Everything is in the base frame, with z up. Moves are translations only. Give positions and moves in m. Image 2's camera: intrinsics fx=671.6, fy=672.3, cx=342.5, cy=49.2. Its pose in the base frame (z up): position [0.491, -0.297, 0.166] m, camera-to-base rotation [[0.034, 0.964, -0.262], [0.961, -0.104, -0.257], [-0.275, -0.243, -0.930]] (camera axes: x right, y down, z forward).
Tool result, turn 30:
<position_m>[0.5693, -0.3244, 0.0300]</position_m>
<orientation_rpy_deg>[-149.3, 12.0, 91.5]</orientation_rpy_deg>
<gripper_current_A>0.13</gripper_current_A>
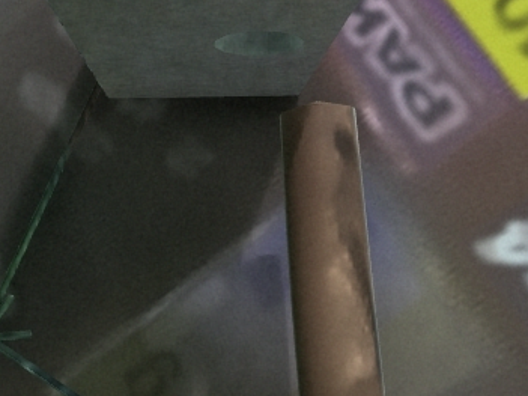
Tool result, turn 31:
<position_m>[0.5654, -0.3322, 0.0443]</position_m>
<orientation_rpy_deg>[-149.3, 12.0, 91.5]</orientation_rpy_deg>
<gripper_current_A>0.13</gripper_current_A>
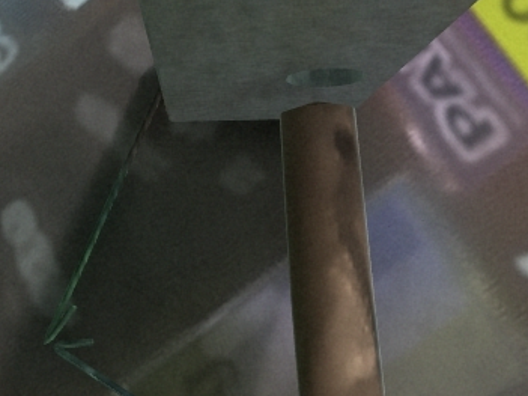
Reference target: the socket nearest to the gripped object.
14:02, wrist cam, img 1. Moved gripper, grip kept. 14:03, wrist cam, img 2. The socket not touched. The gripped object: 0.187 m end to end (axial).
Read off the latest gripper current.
0.13 A
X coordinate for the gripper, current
0.5654 m
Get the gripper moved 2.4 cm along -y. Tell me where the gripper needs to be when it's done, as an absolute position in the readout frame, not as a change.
[0.5654, -0.3562, 0.0443]
